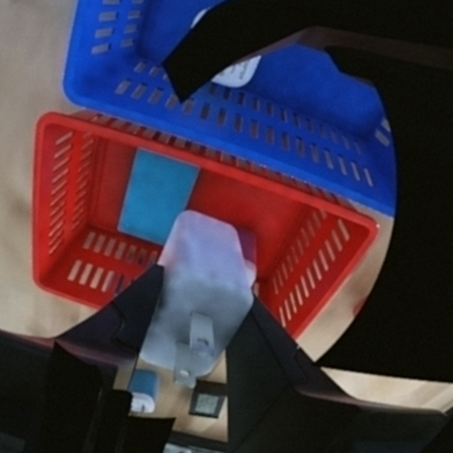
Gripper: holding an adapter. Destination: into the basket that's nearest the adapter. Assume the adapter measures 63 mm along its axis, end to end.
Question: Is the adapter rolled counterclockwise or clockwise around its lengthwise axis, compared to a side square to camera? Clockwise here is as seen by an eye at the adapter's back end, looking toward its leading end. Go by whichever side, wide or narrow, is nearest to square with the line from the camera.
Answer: Clockwise

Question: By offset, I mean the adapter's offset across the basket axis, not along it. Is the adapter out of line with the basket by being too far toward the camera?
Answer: Yes

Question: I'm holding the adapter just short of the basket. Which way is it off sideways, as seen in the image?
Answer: Right.

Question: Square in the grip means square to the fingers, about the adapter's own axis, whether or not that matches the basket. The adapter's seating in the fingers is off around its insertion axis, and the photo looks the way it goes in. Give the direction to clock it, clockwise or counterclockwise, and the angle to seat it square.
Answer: counterclockwise, 5°

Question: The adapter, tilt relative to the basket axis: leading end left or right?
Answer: Left

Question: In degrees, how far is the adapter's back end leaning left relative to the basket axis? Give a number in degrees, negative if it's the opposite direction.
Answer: -5

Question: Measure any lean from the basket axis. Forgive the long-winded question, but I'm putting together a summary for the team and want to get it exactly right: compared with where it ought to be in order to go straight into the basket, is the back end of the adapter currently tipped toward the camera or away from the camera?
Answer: Toward
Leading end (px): (193, 257)
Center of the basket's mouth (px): (181, 263)
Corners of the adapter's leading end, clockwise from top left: (181, 205), (241, 228), (203, 302), (148, 284)
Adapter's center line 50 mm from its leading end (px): (193, 338)
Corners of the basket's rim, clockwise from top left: (44, 120), (373, 229), (275, 356), (38, 285)
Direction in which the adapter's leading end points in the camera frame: [0.02, -0.42, 0.91]
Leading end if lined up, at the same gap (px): (177, 282)
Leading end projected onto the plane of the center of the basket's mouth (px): (196, 238)
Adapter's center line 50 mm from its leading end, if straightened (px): (172, 360)
